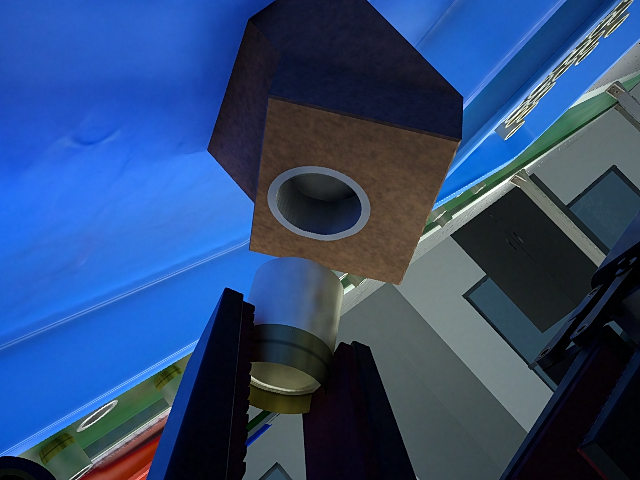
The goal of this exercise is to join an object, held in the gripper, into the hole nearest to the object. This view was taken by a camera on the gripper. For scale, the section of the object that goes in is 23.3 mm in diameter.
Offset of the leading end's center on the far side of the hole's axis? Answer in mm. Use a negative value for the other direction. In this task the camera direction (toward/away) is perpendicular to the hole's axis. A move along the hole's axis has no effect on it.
3
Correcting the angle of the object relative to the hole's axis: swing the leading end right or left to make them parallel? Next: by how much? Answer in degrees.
0°
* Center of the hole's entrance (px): (318, 205)
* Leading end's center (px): (299, 285)
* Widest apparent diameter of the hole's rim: 87 px
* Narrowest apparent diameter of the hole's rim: 60 px
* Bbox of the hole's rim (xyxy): [276, 173, 361, 234]
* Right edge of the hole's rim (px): (360, 215)
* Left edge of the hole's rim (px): (276, 195)
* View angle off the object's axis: 53°
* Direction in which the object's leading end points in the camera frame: [0.16, -0.74, 0.65]
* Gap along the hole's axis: 26 mm
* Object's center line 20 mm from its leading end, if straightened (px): (283, 351)
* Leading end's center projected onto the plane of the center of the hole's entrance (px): (316, 212)
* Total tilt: 0°
